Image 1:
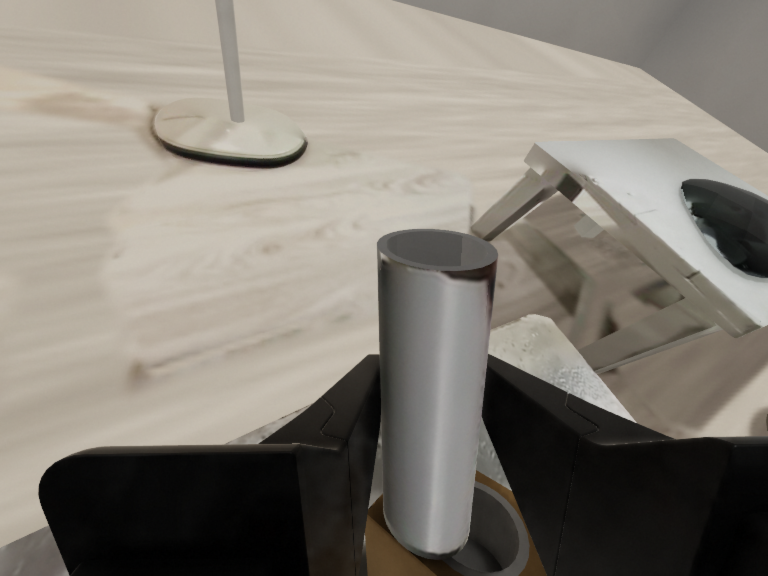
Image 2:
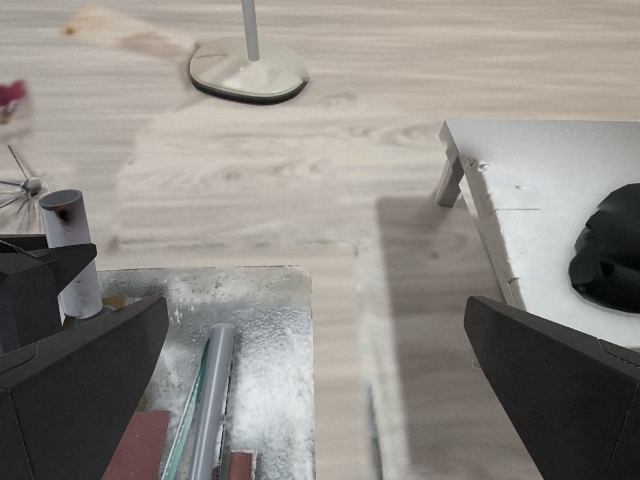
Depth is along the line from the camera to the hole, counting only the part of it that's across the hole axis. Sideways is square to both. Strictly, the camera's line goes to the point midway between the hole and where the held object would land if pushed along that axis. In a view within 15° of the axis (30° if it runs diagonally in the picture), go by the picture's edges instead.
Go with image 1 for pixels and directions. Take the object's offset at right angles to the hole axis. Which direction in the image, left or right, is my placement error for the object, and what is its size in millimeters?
Left, 17 mm

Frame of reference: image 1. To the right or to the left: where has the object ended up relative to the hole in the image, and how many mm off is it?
To the left, 17 mm
